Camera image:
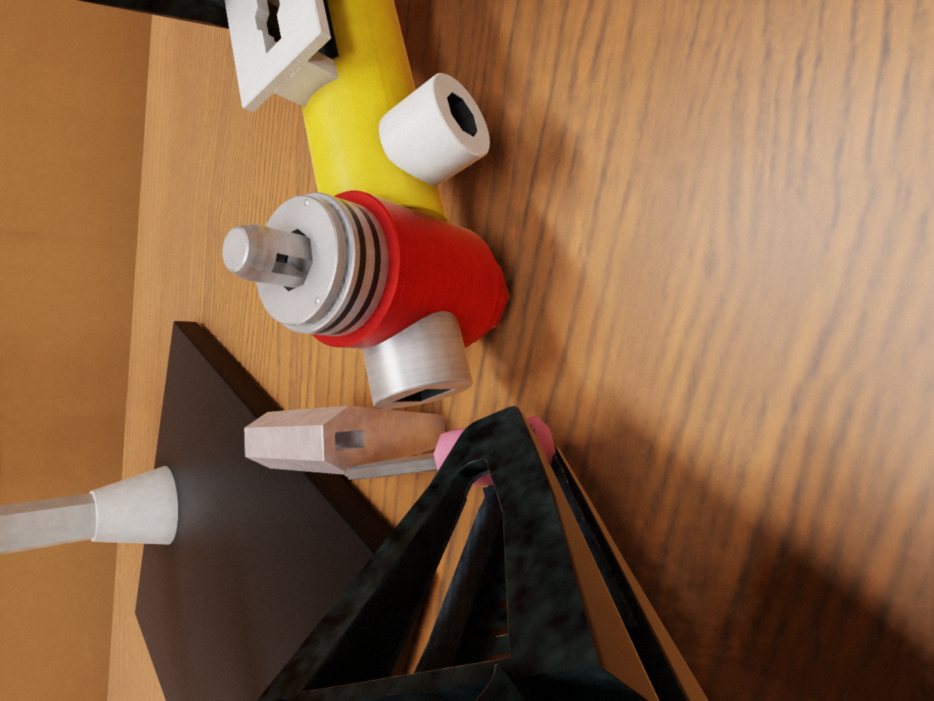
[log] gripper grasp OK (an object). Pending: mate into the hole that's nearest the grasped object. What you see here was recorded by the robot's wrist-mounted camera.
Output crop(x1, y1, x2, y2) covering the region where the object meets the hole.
crop(290, 420, 430, 560)
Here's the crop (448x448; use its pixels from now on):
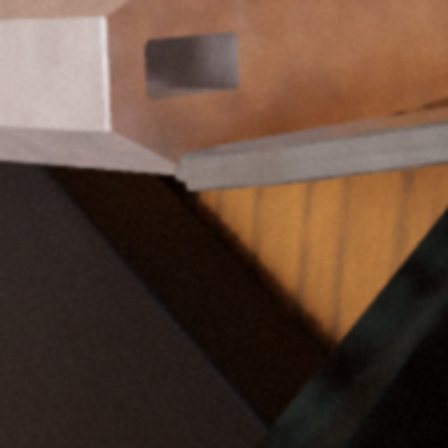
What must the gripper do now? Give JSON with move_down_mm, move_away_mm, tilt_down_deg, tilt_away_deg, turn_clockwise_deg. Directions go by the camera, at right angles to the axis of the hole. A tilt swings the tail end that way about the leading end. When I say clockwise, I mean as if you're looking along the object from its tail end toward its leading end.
{"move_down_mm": -8.7, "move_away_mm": 0.7, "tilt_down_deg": 7, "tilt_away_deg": -6, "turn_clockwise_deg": 8}
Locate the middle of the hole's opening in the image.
[192, 64]
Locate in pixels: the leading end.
[178, 172]
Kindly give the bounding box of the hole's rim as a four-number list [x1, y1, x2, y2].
[144, 31, 239, 99]
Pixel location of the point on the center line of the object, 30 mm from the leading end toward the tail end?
[437, 136]
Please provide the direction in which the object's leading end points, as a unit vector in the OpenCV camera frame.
[-0.75, 0.22, 0.63]
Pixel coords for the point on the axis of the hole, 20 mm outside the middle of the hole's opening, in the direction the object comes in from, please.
[334, 65]
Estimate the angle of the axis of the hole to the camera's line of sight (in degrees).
31.2°
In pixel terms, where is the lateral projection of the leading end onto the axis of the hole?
[194, 64]
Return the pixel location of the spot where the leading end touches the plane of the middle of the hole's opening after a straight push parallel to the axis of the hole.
[177, 172]
